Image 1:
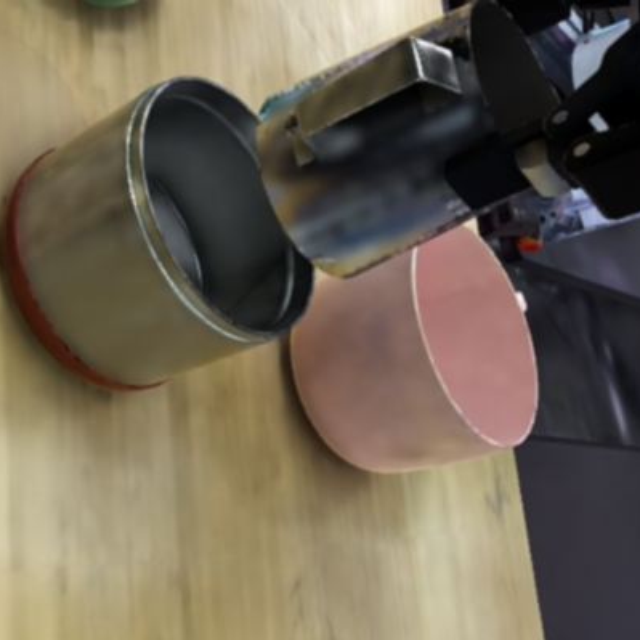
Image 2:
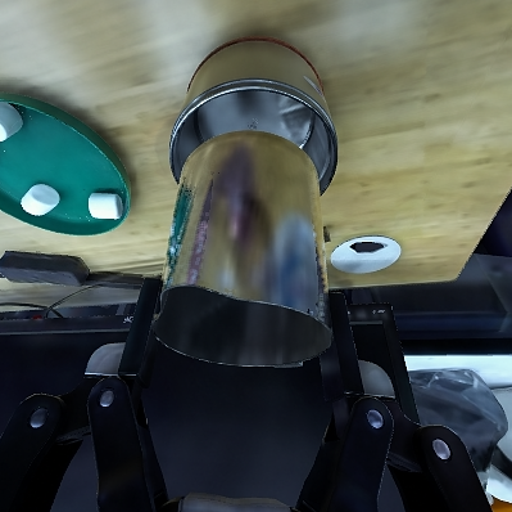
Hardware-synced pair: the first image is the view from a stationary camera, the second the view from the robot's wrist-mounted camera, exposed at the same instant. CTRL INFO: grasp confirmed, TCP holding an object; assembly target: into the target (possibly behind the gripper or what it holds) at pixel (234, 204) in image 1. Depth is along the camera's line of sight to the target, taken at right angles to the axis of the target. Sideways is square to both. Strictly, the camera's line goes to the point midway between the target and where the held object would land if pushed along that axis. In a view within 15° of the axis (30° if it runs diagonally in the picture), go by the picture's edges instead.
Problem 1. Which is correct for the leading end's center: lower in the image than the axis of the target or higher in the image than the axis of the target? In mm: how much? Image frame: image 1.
lower, 7.2 mm
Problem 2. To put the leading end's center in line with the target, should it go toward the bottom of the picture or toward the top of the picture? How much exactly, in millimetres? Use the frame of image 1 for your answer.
up, 7.2 mm
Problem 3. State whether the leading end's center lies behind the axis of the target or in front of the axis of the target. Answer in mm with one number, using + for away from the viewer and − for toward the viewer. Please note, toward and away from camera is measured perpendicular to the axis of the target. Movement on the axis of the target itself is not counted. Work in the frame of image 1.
8.4
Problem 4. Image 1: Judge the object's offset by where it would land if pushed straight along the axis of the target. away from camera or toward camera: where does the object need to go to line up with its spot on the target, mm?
toward camera, 8.4 mm
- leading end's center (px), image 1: (316, 184)
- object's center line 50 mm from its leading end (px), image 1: (427, 131)
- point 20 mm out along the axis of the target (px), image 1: (273, 185)
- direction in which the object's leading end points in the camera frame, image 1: [-0.71, 0.24, 0.66]
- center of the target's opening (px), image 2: (251, 170)
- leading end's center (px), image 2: (248, 191)
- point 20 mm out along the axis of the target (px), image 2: (250, 190)
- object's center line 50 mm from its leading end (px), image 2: (244, 263)
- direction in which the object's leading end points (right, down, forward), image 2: [0.07, -0.75, 0.65]
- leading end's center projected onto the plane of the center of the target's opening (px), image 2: (249, 157)
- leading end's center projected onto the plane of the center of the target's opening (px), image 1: (251, 216)
